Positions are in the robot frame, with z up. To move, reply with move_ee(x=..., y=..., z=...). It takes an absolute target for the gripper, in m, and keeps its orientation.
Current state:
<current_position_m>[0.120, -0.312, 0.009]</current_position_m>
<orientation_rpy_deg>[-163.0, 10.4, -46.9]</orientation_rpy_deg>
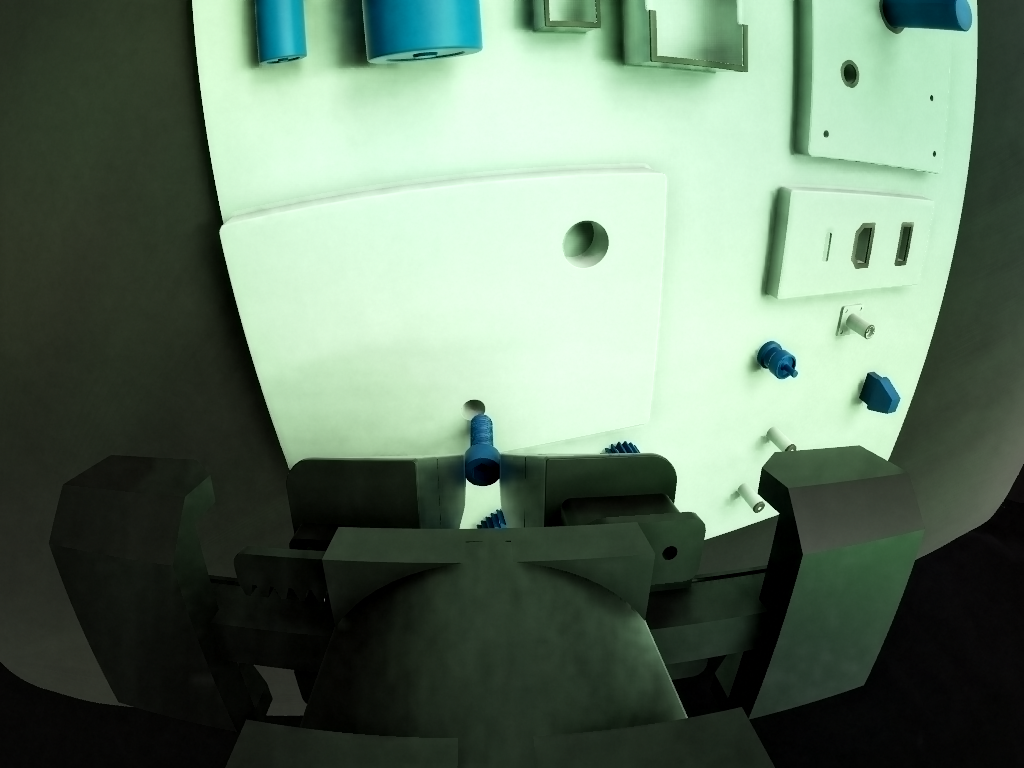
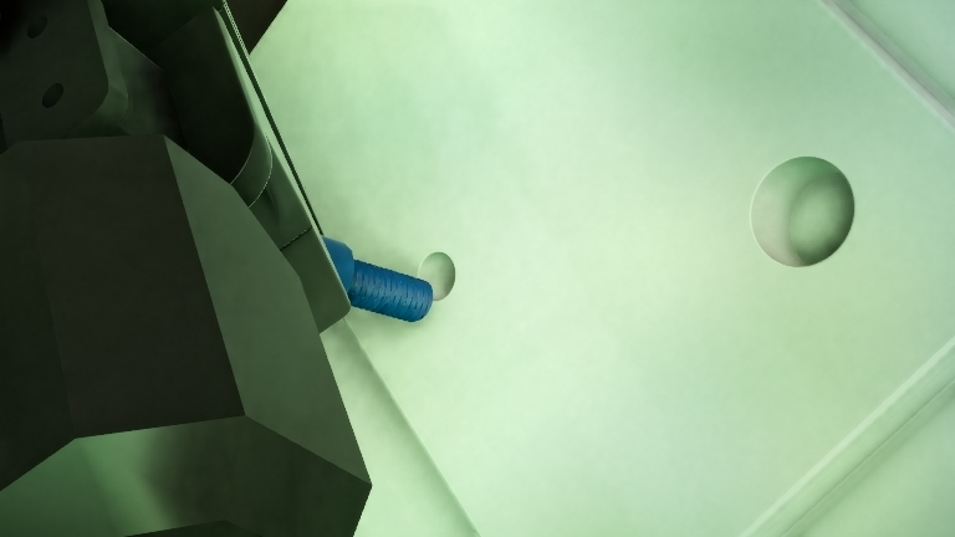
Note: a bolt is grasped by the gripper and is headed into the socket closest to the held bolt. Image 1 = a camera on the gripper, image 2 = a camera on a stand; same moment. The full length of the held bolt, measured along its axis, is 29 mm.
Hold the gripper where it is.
move_ee(x=0.120, y=-0.312, z=0.009)

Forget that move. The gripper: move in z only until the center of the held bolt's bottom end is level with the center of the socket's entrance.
move_ee(x=0.120, y=-0.312, z=0.006)
